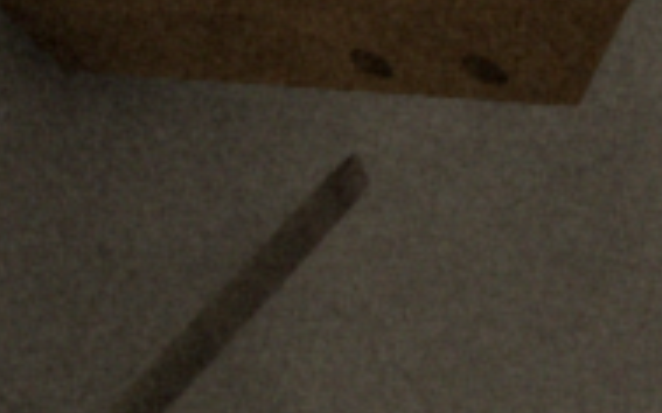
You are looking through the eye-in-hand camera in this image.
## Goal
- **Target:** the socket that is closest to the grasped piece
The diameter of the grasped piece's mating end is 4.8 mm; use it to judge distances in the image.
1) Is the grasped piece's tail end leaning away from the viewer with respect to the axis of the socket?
No
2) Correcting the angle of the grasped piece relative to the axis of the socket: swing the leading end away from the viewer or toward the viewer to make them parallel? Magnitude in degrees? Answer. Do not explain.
11 deg toward
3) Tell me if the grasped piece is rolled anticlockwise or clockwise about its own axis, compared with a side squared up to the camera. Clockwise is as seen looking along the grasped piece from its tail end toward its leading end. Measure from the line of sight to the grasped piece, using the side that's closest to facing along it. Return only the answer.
Clockwise
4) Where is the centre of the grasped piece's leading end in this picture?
(361, 167)
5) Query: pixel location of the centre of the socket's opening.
(370, 64)
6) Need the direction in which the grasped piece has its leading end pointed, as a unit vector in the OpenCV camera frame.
[0.59, -0.62, 0.52]
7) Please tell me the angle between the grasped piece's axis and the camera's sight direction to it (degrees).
58
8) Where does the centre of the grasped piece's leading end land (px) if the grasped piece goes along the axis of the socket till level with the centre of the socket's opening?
(409, 79)
